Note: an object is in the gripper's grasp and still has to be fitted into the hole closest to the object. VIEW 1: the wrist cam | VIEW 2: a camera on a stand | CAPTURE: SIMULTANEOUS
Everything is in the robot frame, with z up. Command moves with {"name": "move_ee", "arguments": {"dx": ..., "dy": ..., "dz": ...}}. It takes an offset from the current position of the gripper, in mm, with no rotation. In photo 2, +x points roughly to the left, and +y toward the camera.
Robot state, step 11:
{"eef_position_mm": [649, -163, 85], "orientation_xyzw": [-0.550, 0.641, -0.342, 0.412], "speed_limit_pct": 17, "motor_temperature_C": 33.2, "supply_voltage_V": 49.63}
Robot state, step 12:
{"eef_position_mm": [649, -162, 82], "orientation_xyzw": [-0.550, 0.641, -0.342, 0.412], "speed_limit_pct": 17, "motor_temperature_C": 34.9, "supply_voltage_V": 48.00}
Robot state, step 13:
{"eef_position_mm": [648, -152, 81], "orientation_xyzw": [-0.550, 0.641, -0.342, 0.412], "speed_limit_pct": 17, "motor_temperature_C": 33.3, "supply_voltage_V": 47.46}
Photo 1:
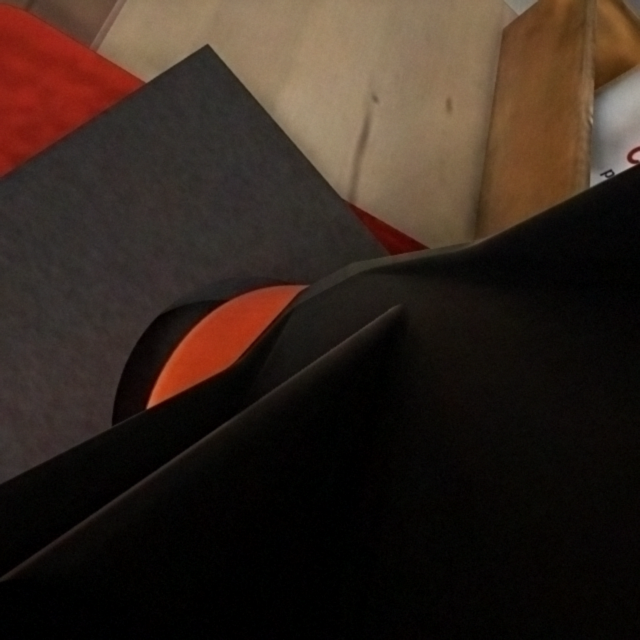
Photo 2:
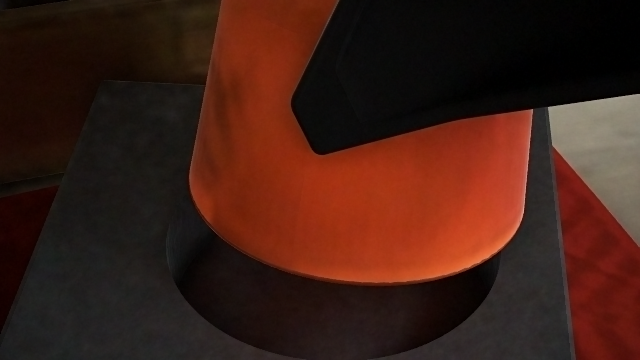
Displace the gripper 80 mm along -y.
{"name": "move_ee", "arguments": {"dx": 0, "dy": -80, "dz": 0}}
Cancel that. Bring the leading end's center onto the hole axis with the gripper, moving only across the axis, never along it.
{"name": "move_ee", "arguments": {"dx": 5, "dy": 5, "dz": 0}}
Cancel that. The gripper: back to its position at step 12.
{"name": "move_ee", "arguments": {"dx": 1, "dy": -10, "dz": 1}}
